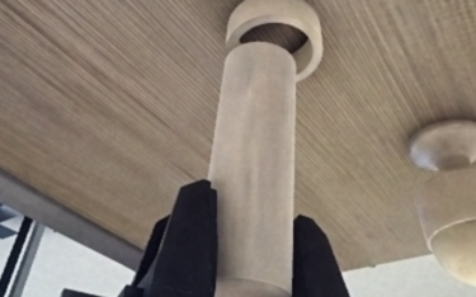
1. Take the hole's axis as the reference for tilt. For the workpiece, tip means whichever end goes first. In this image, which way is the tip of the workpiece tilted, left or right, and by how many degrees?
Right, 3 degrees
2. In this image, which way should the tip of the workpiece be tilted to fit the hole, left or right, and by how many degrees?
Left, 3 degrees
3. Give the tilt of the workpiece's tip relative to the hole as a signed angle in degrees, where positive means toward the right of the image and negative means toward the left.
+3°
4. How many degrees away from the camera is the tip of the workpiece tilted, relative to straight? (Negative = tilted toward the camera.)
-5°
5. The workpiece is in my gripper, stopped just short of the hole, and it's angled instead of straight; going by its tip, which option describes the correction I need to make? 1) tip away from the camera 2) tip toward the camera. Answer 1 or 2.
1
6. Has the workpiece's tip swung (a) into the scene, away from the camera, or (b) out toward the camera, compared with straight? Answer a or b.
b
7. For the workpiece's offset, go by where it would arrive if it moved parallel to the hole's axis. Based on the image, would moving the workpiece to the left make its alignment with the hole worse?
Yes
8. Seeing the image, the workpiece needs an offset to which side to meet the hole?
The right
